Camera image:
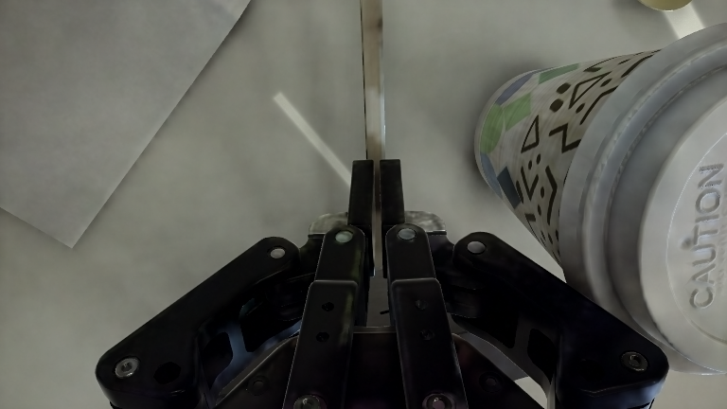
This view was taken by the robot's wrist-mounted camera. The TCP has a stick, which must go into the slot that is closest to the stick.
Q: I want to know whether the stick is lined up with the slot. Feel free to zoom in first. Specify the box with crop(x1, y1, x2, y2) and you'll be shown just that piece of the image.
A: crop(300, 160, 480, 340)
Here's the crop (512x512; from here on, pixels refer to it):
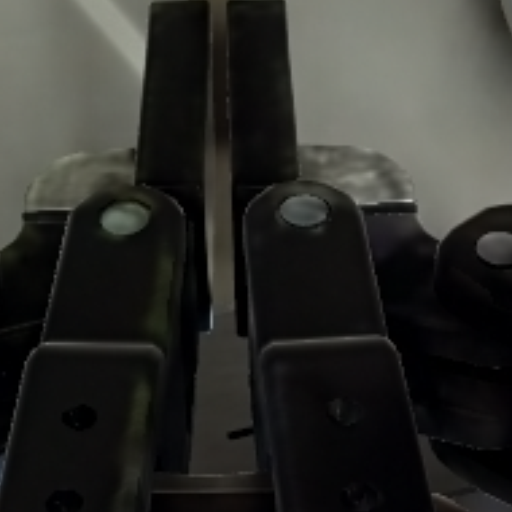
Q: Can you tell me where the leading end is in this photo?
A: (225, 301)
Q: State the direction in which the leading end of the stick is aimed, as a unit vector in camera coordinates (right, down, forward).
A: [0.04, 0.92, 0.39]
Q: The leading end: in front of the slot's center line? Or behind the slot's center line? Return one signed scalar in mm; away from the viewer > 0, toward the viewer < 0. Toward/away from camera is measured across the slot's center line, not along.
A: 2
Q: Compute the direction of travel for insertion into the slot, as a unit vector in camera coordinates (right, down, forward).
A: [0.19, 0.94, 0.29]
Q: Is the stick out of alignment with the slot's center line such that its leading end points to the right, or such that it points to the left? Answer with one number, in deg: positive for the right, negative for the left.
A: -8
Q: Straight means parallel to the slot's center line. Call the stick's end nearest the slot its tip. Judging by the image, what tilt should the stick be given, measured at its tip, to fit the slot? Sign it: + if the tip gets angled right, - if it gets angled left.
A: 8°
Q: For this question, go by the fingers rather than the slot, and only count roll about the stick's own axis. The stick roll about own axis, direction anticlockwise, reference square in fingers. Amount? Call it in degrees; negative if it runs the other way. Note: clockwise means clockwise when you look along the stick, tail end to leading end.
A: 22
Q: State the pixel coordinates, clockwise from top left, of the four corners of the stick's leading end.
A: (199, 304), (247, 294), (251, 299), (203, 309)
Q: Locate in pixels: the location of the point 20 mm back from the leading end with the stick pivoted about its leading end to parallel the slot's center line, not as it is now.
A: (197, 158)
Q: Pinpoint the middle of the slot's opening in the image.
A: (256, 429)
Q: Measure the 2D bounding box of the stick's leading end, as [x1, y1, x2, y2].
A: [199, 294, 251, 309]
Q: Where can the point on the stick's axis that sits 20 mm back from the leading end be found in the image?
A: (221, 161)
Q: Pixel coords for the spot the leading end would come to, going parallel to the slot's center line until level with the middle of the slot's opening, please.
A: (249, 423)
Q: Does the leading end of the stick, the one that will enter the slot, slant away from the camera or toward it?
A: away
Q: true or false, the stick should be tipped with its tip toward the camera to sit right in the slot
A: true
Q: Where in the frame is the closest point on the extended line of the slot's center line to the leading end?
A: (231, 306)
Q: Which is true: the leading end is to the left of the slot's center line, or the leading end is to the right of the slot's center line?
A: left
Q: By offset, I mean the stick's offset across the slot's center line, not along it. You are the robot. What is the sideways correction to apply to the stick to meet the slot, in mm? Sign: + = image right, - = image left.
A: +1 mm
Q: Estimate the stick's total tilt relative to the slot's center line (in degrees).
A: 10
